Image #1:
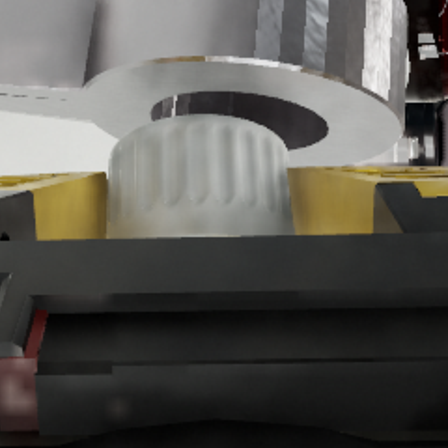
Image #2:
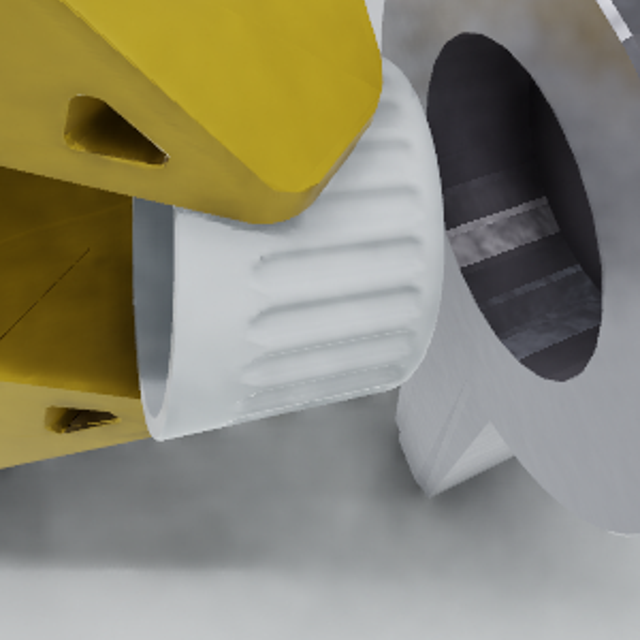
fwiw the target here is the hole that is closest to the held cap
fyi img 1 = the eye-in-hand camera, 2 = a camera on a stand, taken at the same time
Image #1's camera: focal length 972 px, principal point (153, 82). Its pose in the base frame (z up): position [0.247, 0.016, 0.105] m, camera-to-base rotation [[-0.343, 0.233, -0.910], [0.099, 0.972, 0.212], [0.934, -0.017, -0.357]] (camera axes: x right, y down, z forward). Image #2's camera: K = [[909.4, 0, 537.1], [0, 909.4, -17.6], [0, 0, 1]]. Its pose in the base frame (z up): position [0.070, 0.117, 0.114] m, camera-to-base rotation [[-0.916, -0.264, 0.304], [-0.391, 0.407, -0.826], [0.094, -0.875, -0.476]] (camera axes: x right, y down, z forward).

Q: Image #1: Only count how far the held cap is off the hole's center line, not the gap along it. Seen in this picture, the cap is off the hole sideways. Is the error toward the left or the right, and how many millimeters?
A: Toward the left, 6.2 mm
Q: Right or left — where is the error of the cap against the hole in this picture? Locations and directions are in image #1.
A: Left
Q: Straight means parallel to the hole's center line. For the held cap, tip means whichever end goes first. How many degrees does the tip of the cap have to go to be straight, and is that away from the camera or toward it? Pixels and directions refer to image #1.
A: 9°, toward the camera
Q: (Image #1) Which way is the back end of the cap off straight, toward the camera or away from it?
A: Toward the camera, by 9°.
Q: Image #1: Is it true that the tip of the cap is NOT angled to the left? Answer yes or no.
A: no
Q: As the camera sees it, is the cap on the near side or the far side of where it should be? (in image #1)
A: the near side
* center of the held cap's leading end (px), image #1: (198, 152)
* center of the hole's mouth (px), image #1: (238, 123)
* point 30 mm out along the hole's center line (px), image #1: (221, 299)
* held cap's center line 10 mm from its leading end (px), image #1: (200, 209)
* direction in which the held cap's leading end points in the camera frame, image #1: [-0.01, -0.86, 0.50]
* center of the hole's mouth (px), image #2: (501, 203)
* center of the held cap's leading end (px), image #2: (387, 214)
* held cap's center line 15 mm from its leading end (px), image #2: (215, 231)
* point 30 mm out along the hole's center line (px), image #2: (133, 328)
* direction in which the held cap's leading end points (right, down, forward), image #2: [0.87, 0.02, 0.49]
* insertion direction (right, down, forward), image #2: [0.85, -0.18, 0.49]
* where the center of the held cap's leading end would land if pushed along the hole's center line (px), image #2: (461, 190)
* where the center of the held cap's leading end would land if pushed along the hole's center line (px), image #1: (202, 109)
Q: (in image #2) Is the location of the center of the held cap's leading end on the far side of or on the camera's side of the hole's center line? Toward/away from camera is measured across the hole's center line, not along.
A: far side
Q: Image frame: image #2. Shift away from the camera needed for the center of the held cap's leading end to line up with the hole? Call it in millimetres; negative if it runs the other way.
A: -8.0
